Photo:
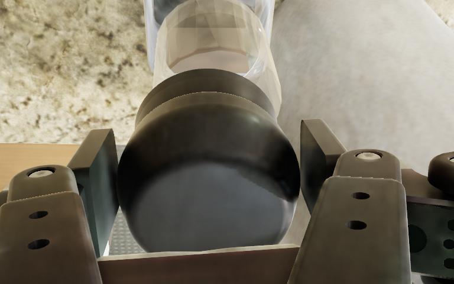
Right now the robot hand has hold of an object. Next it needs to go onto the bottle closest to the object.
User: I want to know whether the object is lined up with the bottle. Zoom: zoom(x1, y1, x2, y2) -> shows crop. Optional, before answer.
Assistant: zoom(70, 0, 350, 280)
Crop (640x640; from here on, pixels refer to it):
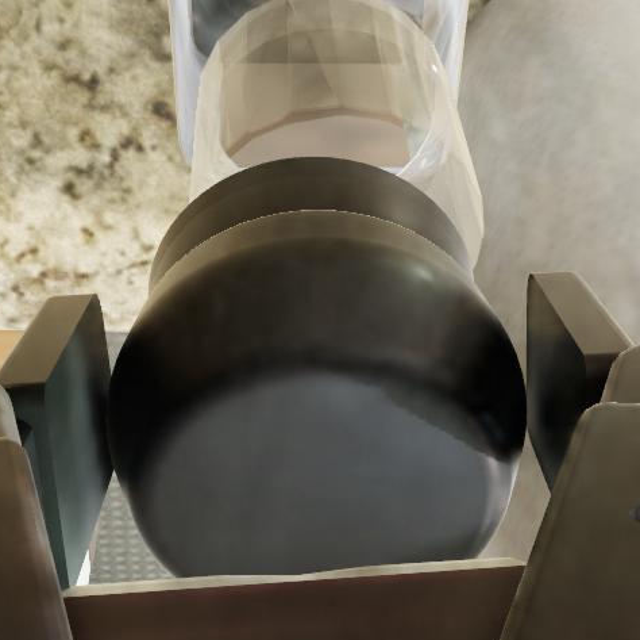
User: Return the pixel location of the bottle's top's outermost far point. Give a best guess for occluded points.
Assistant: (344, 354)
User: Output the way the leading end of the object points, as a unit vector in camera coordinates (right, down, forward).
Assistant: [-0.06, -0.57, 0.82]
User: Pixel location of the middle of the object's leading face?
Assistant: (312, 302)
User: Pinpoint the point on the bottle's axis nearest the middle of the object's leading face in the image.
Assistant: (339, 268)
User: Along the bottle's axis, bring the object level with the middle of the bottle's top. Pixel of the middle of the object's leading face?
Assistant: (311, 279)
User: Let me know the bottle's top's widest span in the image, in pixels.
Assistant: 291 px
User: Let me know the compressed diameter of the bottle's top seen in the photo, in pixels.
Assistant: 235 px
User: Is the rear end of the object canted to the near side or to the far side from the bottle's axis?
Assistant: near side
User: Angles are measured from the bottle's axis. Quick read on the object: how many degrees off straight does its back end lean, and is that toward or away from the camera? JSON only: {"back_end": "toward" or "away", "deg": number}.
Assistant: {"back_end": "toward", "deg": 5}
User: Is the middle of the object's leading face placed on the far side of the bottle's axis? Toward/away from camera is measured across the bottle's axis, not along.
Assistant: yes
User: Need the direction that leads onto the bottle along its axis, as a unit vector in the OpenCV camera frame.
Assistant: [-0.07, -0.65, 0.76]
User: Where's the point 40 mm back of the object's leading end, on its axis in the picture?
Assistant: (322, 493)
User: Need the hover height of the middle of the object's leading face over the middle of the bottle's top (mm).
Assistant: 5.5 mm
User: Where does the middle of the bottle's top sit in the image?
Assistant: (337, 245)
